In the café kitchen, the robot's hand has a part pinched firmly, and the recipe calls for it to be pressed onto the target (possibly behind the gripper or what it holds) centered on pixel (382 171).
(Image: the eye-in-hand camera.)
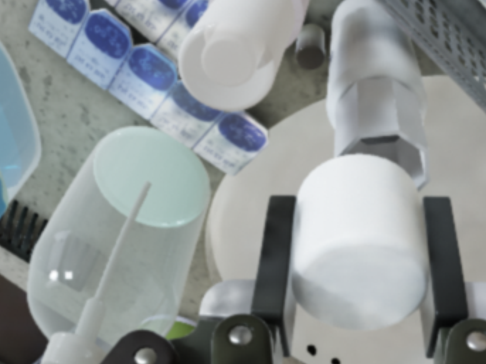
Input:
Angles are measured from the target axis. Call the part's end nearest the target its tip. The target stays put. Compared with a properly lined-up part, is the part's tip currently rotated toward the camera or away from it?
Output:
The tip is rotated 3° away from the camera.
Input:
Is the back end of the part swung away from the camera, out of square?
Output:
No
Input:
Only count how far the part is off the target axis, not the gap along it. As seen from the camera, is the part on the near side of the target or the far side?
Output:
far
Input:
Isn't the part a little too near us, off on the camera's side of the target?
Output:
No
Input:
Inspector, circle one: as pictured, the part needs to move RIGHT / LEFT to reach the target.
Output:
Right
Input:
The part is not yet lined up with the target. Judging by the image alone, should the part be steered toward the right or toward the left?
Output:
Toward the right
